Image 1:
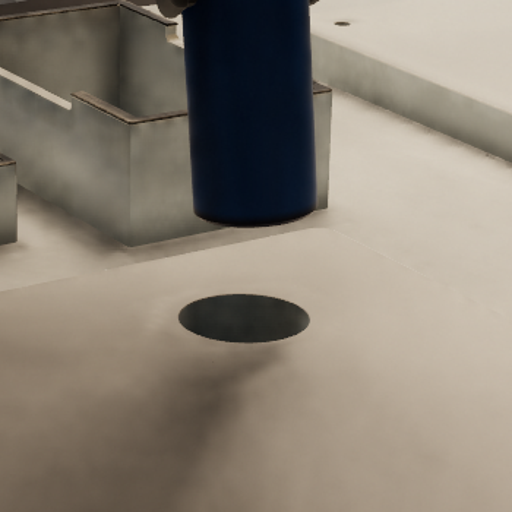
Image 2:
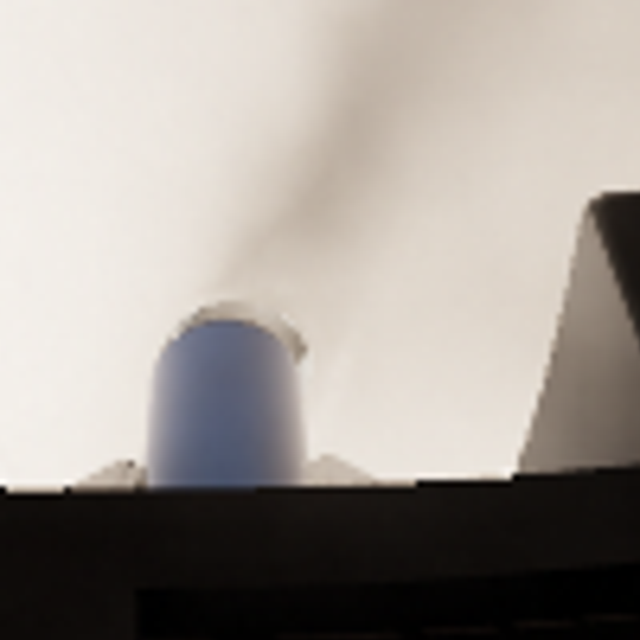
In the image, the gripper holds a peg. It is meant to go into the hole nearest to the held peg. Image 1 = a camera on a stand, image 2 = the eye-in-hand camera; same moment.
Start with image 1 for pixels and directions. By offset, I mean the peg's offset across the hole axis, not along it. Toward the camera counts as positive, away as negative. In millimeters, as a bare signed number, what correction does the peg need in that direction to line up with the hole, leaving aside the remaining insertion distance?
-5

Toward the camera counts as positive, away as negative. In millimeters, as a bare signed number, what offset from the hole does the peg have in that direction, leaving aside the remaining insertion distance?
5

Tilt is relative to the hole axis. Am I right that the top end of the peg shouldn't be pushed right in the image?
No

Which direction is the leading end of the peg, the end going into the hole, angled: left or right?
right

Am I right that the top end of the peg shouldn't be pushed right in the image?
No

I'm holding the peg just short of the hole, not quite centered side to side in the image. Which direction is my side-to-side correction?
Leftward.

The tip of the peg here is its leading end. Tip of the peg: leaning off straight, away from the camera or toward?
Toward

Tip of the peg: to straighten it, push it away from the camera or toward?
Away

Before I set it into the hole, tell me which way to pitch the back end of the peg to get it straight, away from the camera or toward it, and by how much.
Toward the camera by 3°
